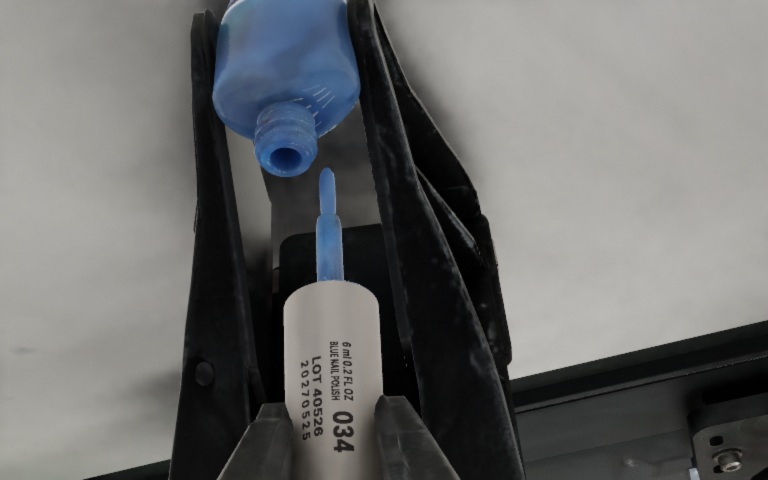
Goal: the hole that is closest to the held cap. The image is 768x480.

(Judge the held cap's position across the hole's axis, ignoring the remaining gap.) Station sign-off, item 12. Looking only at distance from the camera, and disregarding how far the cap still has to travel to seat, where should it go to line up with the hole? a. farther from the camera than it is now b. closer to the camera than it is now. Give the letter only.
b
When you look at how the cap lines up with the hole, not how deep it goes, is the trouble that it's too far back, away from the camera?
Yes
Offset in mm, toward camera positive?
-1.5 mm
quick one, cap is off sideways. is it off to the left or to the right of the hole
to the right
